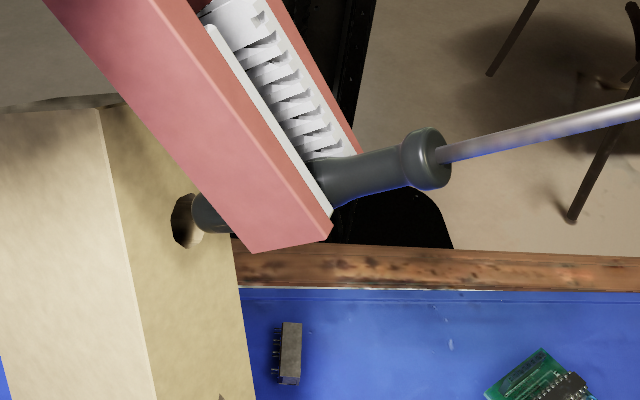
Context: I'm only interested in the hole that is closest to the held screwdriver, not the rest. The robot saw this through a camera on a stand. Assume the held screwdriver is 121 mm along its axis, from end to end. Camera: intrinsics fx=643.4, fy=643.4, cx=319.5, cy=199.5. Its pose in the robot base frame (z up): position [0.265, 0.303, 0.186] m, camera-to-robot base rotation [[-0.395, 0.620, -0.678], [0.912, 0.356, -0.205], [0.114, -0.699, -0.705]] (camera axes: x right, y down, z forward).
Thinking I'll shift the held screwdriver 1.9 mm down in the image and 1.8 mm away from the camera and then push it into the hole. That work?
Not yet. Tilt the held screwdriver's rear end 11° down in the image and 8° away from the camera, pivoting on its leading end. Then make that move, and push it straight in.

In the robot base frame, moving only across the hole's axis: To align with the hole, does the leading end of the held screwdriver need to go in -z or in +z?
-z

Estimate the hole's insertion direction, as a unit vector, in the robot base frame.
[0.00, -0.90, -0.43]

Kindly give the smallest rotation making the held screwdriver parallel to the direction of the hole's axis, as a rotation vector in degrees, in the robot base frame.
[-14, 1, -1]

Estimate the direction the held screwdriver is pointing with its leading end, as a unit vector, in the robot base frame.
[0.02, -0.78, -0.63]

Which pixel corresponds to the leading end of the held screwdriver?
(203, 213)

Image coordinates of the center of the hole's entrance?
(189, 220)

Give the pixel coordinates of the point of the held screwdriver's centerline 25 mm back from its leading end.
(287, 192)

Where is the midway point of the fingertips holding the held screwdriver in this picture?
(309, 203)

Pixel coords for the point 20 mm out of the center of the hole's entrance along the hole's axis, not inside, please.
(261, 224)

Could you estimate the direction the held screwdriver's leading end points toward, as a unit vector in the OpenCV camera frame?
[-0.79, 0.18, 0.59]

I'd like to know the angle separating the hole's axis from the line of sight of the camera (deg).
49

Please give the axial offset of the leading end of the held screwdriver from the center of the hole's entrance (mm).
5.4

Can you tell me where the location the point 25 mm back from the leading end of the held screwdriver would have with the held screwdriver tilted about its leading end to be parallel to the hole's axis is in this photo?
(298, 217)

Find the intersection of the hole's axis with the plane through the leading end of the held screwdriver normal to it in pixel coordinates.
(208, 221)
